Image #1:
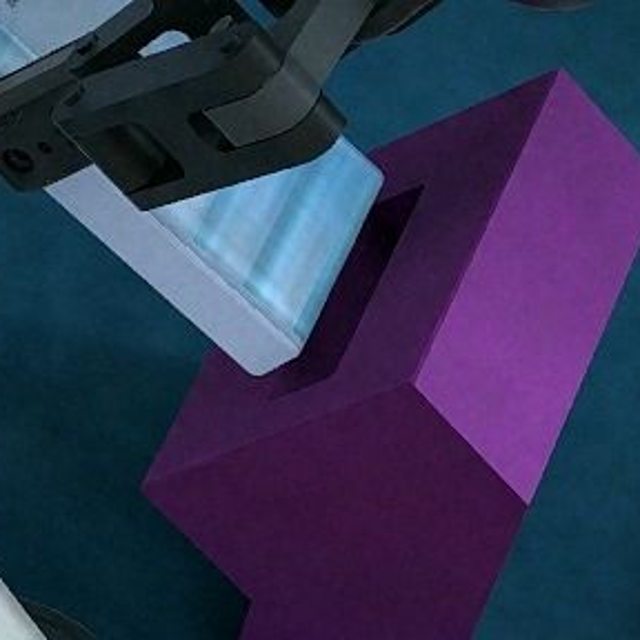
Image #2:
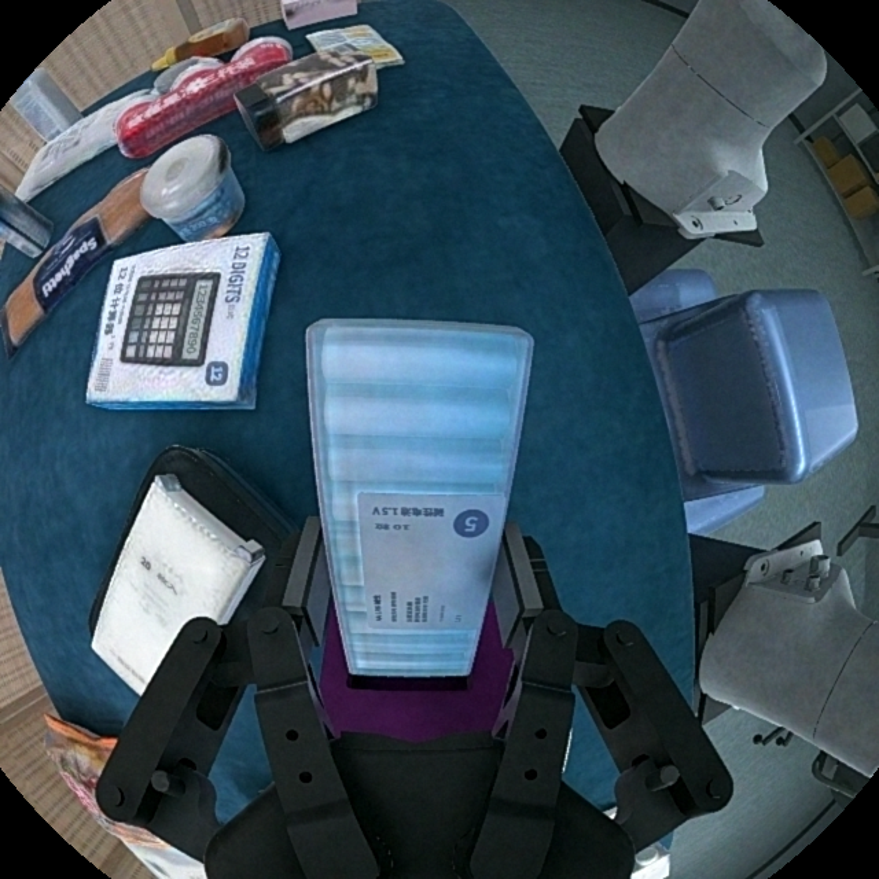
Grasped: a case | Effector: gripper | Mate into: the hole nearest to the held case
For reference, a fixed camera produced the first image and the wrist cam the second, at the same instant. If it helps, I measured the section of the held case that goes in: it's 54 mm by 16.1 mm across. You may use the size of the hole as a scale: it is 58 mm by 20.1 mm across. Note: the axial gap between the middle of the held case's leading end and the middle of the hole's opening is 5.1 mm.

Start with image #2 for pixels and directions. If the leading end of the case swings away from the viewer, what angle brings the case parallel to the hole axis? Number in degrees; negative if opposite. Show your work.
Leading end at (409, 663)
50 mm back along its center line: (410, 597)
If it were straight, that would be at (411, 605)
The difference has a component of 8.8 px away from the viewer
At about 2.21 px/mm, that's 8.8 / 2.21 = 4.0 mm
Its rear end leans asin(4.0 / 50) = 5° that way, so its leading end points toward the viewer
So: 5
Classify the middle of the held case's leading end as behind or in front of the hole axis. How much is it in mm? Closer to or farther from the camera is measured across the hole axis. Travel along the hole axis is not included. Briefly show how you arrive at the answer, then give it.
Image #2: leading end at (409, 663), hole at (409, 672)
Image #1: leading end at (323, 278), hole at (347, 291)
Let g be the gap along the axis, d the offset away from image #2's camera, and s the offset to the right in image #2
s ≈ -0.2 mm
In image #2 it looks 4.1 mm out along the axis: 0.41 g + 0.91 d = 4.1
In image #1 it looks 5.3 mm out along the axis: 0.93 g + 0.28 d + 0.26 s = 5.3
Solving: g = 5.1 mm, d = 2.2 mm
So: 2.2 mm behind
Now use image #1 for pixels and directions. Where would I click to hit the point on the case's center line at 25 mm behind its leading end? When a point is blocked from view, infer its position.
(238, 198)
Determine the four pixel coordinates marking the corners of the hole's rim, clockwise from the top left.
(360, 210), (427, 181), (333, 376), (264, 403)
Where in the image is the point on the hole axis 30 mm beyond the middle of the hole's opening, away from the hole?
(252, 191)
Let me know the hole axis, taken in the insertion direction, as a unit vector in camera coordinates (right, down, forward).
[0.64, 0.66, 0.39]
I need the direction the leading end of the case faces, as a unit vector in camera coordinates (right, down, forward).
[0.69, 0.63, 0.34]
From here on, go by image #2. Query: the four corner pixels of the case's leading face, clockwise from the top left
(352, 648), (466, 649), (470, 676), (349, 675)
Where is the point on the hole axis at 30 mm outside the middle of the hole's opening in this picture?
(410, 643)
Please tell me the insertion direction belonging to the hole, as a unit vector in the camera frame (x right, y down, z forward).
[-0.07, 0.86, 0.51]
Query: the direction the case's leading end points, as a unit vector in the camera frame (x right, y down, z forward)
[-0.06, 0.90, 0.44]
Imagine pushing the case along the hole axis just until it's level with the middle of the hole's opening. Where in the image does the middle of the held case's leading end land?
(409, 668)
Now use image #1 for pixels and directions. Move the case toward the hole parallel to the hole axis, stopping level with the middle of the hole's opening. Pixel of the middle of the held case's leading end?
(339, 294)
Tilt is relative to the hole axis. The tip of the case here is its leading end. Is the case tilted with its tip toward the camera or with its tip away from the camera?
It's tilted 3° with its tip toward the camera.
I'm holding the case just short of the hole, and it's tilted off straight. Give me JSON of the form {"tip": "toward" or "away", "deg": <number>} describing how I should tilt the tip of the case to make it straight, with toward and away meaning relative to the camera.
{"tip": "away", "deg": 3}
